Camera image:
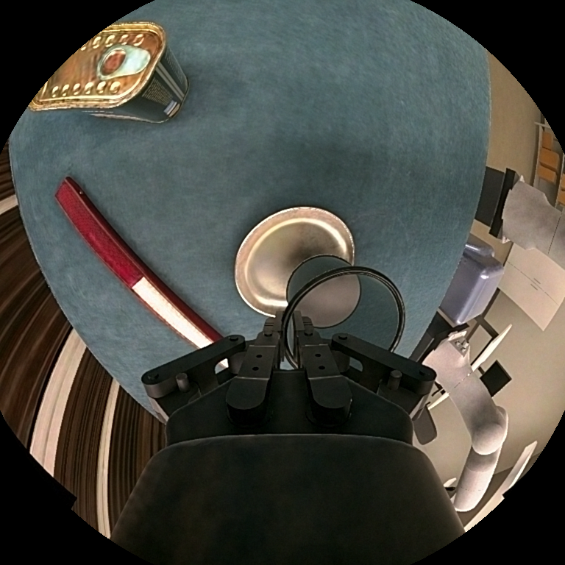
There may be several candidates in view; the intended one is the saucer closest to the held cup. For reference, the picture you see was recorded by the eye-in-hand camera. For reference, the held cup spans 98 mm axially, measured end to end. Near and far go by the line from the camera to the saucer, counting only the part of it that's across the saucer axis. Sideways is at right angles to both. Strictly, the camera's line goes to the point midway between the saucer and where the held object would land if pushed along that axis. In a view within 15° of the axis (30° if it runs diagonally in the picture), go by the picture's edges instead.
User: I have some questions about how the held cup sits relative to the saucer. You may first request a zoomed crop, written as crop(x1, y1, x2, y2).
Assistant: crop(150, 130, 410, 390)
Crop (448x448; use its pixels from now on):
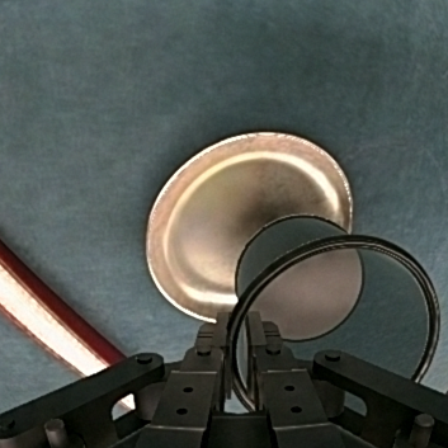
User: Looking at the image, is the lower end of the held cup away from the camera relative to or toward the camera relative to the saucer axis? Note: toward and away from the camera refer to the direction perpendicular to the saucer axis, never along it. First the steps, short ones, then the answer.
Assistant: Leading end at [300, 280], saucer at [257, 240]
Gap along the axis ≈ 22.3 mm
Pushed straight in, it lands at [287, 260]
Its miss has a component of 33.3 px away from the camera
Scale that way ≈ 1.18 px/mm
Offset = 33.3 / 1.18 = 28.2 mm
Answer: Away
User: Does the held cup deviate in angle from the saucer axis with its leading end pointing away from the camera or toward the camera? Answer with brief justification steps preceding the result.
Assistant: If it were straight, the held cup would be seen about 45° from end-on
It's seen about 20° from end-on
Its tail end leans 45 - 20 = 25° toward the camera, so its leading end points away from the camera
Answer: Away
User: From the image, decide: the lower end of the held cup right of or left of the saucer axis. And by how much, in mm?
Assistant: Right, 9.4 mm
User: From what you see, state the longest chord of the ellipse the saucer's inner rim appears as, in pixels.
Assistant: 209 px
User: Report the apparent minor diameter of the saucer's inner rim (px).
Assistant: 171 px
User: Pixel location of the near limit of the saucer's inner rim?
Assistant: [200, 157]
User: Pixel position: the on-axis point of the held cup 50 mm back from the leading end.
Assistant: [318, 308]
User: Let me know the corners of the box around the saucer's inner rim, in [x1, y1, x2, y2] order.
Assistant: [151, 136, 350, 320]
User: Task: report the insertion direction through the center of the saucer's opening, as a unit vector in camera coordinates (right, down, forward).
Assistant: [-0.25, -0.56, 0.79]
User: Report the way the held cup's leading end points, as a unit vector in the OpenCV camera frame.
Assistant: [0.00, -0.25, 0.97]
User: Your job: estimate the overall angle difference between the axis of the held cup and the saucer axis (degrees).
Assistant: 25°
